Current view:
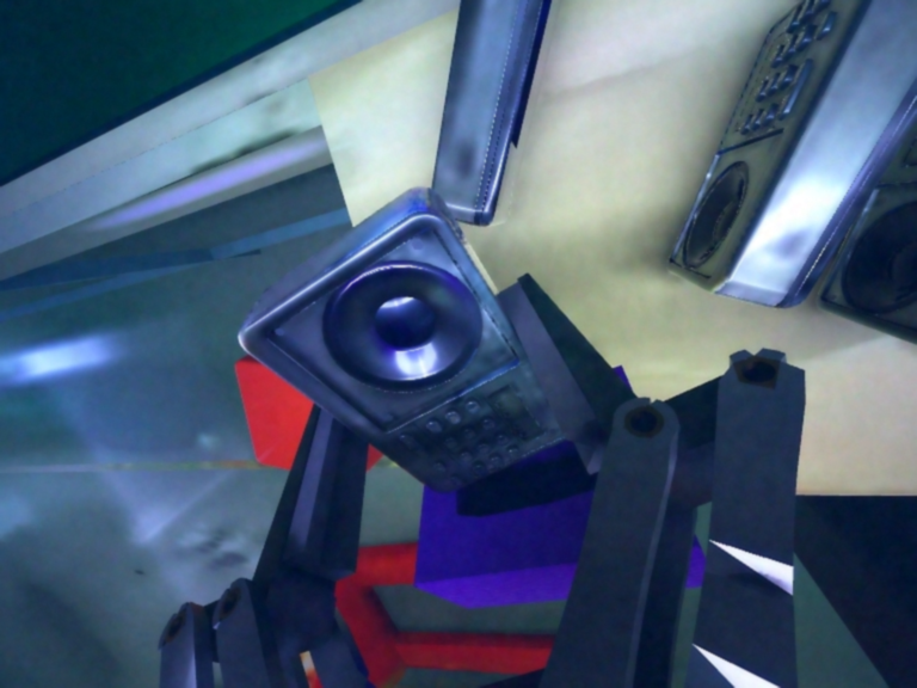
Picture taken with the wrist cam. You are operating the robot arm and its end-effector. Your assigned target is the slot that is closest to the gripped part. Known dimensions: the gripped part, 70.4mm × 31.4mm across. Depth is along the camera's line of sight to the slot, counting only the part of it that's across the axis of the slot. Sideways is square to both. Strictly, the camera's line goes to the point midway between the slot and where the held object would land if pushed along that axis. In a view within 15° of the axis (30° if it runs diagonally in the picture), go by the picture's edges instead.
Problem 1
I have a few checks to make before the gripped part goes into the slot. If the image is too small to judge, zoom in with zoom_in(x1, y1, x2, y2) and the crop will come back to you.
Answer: zoom_in(250, 90, 760, 600)
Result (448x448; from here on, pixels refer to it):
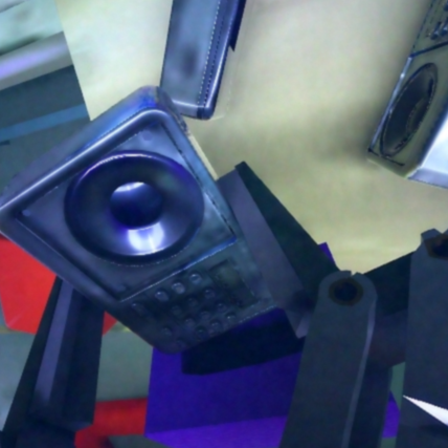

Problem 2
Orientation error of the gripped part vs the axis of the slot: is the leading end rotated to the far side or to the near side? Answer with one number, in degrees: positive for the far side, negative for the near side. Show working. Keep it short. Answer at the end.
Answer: If it were straight, the gripped part would be seen about 39° from end-on
It's seen about 39° from end-on
Its tail end leans 39 - 39 = 0°
Answer: 0

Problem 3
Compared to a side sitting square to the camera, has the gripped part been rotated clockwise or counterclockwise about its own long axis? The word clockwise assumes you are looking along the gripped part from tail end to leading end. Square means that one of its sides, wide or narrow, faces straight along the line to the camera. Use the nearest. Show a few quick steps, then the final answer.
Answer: Across its leading end, its midline runs from (168, 335) to (274, 284)
Square to the camera, that would run from (174, 354) to (261, 270)
So it's rolled about 22° clockwise
Answer: clockwise

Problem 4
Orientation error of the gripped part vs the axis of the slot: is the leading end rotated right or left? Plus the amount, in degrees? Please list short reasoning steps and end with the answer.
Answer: Leading end at (219, 311)
50 mm back along its center line: (168, 255)
If it were straight, that would be at (167, 256)
The difference has a component of 2.0 px right
At about 2.31 px/mm, that's 2.0 / 2.31 = 0.9 mm
Its tail end leans asin(0.9 / 50) = 1° that way, so its leading end points left
Answer: left, 1 degree

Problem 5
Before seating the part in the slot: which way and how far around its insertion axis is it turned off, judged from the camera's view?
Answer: counterclockwise 11°

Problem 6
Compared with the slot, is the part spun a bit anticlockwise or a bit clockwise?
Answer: anticlockwise

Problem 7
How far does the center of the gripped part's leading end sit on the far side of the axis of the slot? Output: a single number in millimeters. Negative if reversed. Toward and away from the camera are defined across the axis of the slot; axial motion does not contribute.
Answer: 8.4

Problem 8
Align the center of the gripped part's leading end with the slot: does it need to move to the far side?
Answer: no
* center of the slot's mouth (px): (239, 334)
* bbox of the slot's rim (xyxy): [180, 288, 318, 380]
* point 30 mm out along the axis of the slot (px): (213, 307)
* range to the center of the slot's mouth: 17.5 cm
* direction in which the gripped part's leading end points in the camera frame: [0.51, 0.65, 0.56]

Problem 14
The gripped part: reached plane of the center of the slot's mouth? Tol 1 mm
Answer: no
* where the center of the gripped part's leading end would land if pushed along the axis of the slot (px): (231, 323)
